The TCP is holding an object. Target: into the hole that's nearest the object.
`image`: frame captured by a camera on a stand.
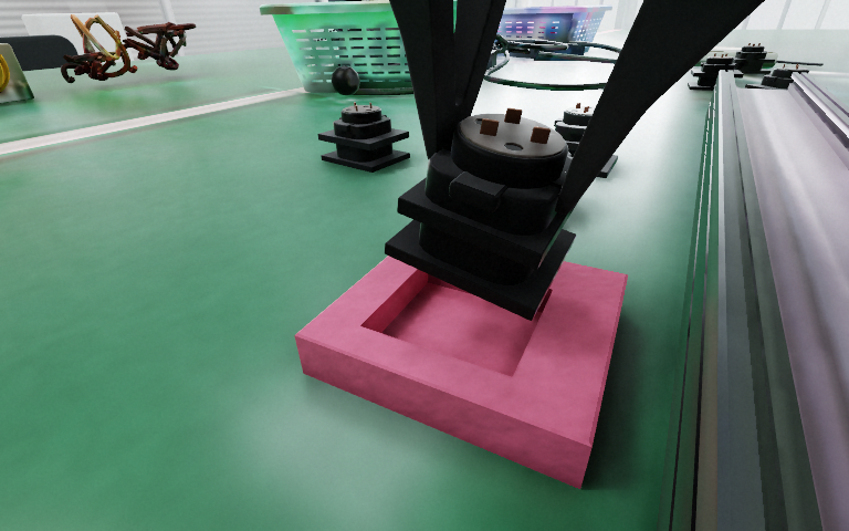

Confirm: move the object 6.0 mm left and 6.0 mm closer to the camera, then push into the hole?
No. Swing the object's tail end 9 deg left and 7 deg farther from the camera, pivoting on its lower end. Twist it 2 deg counterclockwise, as seen from its tail end. Then make that move, and push it straight in.
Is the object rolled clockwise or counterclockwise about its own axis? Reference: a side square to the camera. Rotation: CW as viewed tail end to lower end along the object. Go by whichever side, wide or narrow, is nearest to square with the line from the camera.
clockwise
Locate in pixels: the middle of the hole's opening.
[461, 306]
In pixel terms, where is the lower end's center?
[483, 248]
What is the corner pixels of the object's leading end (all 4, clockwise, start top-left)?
[383, 254], [449, 196], [573, 243], [531, 322]
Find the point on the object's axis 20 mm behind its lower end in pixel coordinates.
[498, 189]
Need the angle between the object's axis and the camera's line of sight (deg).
55
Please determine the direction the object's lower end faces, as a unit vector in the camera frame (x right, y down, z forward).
[-0.11, 0.77, 0.63]
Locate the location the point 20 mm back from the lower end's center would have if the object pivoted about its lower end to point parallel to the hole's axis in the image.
[487, 184]
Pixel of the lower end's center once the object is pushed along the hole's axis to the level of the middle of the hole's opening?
[481, 296]
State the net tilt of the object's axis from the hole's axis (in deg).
11
